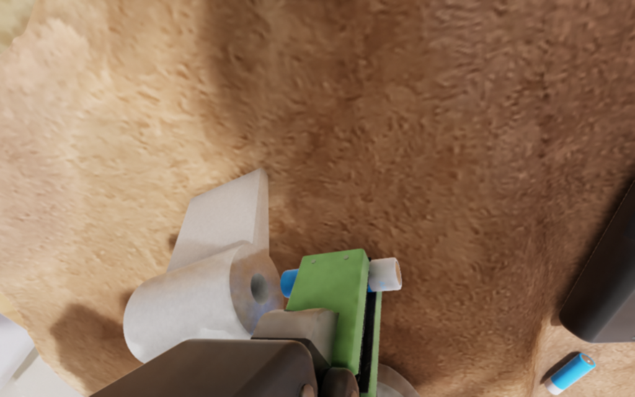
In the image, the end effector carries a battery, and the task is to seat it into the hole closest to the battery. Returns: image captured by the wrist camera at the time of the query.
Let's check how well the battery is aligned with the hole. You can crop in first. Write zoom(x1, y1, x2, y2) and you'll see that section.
zoom(230, 240, 330, 340)
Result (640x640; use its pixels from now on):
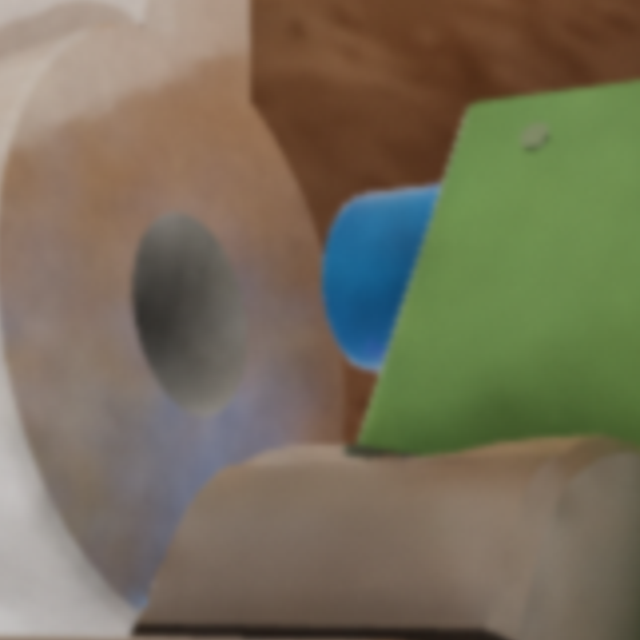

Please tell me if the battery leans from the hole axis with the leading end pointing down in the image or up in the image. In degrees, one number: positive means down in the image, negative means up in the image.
-9

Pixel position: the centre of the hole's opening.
[192, 311]

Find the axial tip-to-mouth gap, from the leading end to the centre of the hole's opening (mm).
4

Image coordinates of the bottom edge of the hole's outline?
[215, 414]

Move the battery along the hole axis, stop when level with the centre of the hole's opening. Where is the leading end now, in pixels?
[298, 298]

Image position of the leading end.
[349, 283]

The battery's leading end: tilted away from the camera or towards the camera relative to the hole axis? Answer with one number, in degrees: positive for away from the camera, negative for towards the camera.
+6

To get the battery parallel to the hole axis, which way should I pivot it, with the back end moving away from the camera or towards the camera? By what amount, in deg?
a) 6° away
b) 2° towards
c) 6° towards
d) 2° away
a

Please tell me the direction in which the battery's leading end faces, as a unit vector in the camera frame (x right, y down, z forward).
[-0.89, 0.21, 0.40]

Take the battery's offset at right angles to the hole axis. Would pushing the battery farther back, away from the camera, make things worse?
Yes
